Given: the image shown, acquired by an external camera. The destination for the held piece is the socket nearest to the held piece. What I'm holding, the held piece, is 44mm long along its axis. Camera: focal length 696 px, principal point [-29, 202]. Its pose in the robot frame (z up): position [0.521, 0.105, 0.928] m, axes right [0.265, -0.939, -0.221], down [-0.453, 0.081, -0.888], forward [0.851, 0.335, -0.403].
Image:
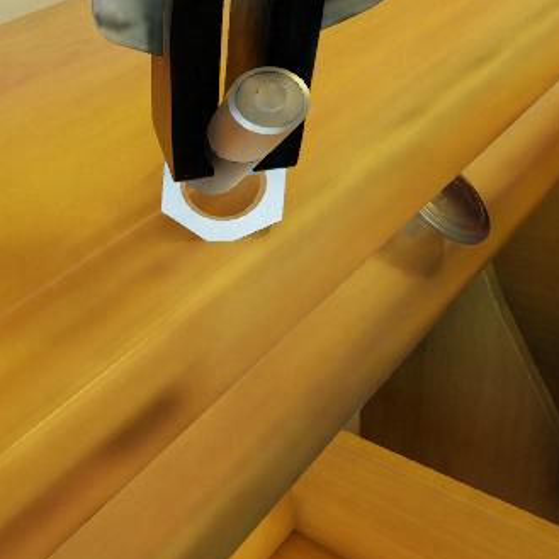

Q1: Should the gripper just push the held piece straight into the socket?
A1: No. Tilt the held piece's rear end 10° left and 15° down in the image, pivoting on its leading end. Shift the held piece 2 mm right and 2 mm down in the image. Then slide it straight in.
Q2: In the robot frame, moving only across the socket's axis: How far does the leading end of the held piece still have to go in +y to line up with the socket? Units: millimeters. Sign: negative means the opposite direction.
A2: -2
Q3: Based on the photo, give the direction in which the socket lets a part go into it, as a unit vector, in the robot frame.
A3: [0.92, 0.00, -0.39]
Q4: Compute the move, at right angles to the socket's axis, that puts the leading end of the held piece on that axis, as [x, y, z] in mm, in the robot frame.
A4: [-1.0, -1.9, -2.5]
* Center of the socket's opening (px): [222, 182]
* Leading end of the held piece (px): [211, 170]
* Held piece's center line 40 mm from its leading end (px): [264, 105]
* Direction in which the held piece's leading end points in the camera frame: [0.15, 0.19, 0.97]
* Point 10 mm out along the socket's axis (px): [223, 184]
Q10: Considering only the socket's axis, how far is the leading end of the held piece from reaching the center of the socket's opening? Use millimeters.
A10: Can't tell exactly from nearly end-on: about 2 to 18 mm. A look from the side would help.
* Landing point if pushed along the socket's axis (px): [211, 170]
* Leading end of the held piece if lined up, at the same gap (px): [222, 183]
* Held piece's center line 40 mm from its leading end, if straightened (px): [210, 178]
